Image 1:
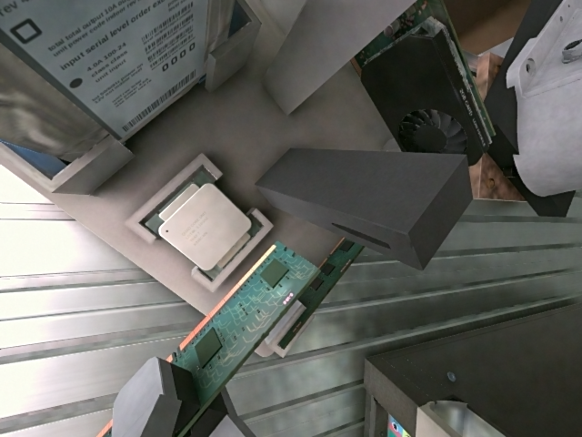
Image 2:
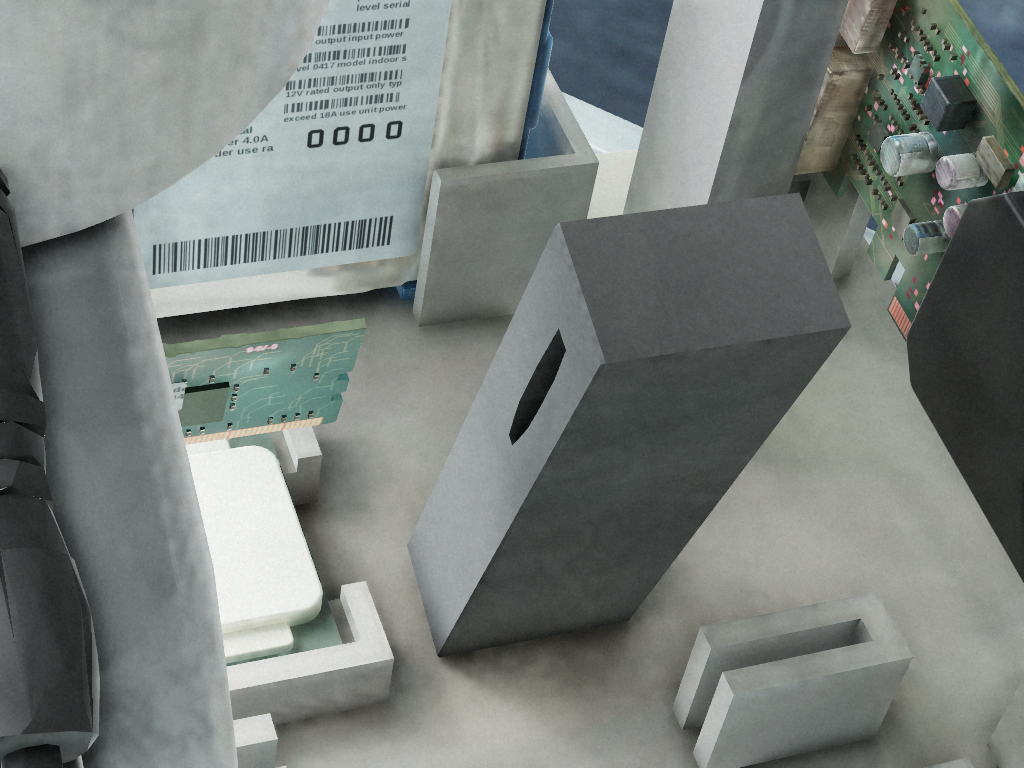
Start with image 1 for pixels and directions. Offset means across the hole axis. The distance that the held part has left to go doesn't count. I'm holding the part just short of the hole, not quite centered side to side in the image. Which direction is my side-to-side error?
Leftward.
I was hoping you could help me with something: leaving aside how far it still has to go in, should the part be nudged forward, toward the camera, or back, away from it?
back
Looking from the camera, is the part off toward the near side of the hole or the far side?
Near side
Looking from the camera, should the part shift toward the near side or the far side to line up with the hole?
Far side
